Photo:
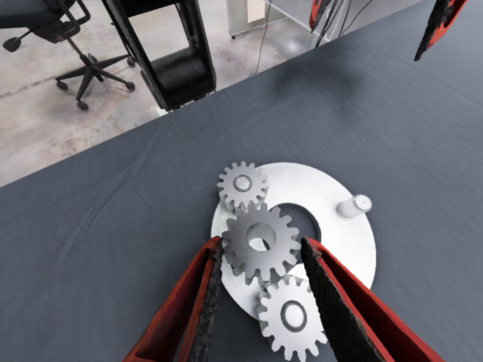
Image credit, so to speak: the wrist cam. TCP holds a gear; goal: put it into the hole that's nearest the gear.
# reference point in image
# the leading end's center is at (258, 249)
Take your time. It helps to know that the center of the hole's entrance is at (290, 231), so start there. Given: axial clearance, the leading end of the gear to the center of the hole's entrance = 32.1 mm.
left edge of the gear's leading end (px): (225, 249)
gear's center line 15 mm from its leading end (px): (259, 242)
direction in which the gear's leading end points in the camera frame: [0.02, 0.60, 0.80]
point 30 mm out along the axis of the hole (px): (300, 224)
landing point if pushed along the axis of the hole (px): (255, 251)

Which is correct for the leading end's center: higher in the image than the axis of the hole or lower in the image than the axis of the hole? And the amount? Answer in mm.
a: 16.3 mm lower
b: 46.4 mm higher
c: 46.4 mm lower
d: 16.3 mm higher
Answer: a

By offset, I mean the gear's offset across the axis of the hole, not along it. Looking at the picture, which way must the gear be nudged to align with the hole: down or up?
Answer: Up

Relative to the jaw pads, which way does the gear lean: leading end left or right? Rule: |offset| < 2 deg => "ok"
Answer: ok

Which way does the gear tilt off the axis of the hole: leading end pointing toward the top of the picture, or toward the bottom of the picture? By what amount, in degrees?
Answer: down, 13 deg

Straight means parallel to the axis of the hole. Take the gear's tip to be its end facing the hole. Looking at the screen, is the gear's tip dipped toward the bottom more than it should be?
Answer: Yes
